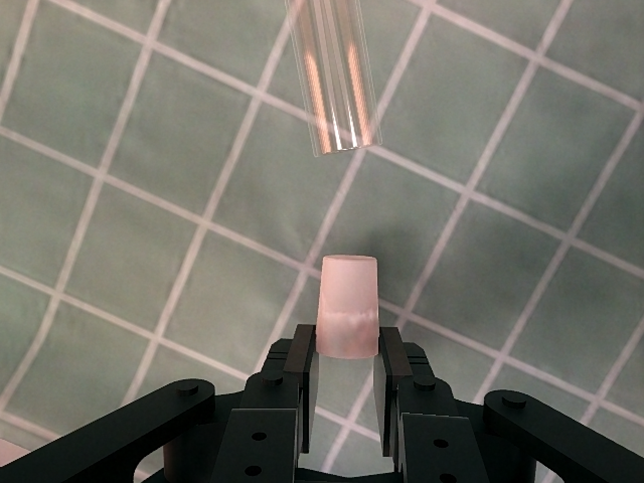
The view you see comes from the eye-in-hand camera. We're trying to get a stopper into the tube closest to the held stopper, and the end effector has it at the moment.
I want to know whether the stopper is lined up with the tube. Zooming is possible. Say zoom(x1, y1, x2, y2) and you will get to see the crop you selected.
zoom(190, 60, 550, 420)
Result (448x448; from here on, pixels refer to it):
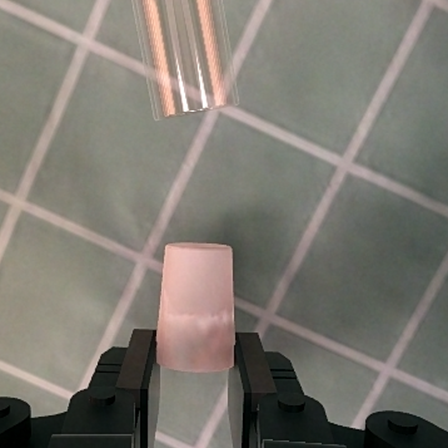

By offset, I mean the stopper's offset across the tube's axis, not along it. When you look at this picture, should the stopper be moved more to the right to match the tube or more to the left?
right

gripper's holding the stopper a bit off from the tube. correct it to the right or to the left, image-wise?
to the right

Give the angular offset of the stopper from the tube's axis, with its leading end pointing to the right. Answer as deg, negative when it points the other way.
12

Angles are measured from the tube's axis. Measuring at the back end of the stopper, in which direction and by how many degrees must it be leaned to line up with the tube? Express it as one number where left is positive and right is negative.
-12°

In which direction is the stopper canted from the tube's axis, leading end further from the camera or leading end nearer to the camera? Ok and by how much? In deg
9° further

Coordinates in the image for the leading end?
(198, 244)

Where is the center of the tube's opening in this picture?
(196, 112)

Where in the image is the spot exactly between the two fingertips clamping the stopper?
(194, 378)

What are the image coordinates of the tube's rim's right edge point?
(235, 104)

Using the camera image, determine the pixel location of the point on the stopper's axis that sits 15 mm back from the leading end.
(196, 307)

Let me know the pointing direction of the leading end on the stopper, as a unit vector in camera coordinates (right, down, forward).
[0.03, -1.00, -0.04]

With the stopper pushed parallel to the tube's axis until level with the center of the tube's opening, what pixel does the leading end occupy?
(175, 116)
